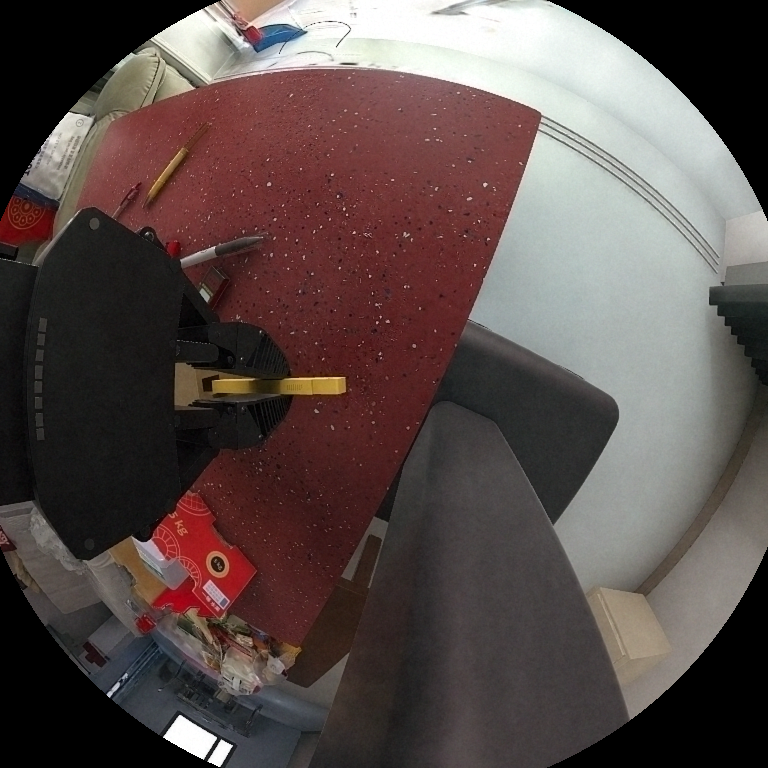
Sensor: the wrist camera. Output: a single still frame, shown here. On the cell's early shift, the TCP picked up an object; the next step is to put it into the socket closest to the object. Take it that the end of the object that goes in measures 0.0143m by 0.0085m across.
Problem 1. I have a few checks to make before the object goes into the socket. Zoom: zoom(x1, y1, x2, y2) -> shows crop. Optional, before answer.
zoom(160, 320, 280, 440)
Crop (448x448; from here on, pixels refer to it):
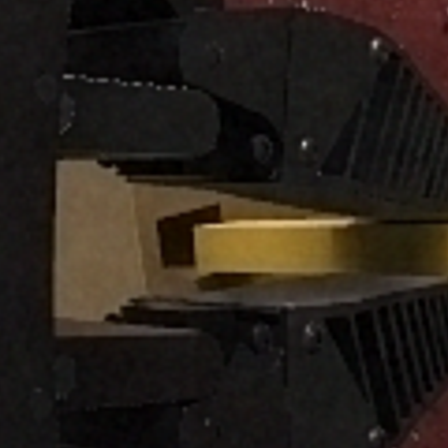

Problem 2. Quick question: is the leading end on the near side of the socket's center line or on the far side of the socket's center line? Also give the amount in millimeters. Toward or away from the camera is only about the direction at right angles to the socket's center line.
far side, 6 mm

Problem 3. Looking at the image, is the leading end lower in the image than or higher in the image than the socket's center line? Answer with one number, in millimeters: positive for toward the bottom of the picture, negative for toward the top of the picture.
0

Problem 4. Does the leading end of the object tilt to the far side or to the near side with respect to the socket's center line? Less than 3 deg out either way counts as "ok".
far side

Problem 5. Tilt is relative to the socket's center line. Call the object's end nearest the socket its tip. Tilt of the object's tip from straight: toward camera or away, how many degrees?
Away, 5.6°

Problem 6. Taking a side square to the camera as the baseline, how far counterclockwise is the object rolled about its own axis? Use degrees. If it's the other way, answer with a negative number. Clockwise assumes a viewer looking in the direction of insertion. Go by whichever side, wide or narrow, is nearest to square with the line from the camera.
+6.2
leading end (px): (219, 245)
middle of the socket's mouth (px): (193, 244)
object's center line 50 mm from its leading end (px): (405, 245)
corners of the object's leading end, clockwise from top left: (191, 227), (242, 221), (245, 262), (194, 271)
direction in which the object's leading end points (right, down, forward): [-0.96, 0.00, 0.28]
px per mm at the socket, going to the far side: 3.4
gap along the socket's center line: 1 mm
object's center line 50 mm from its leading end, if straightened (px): (421, 240)
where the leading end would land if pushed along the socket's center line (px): (214, 245)
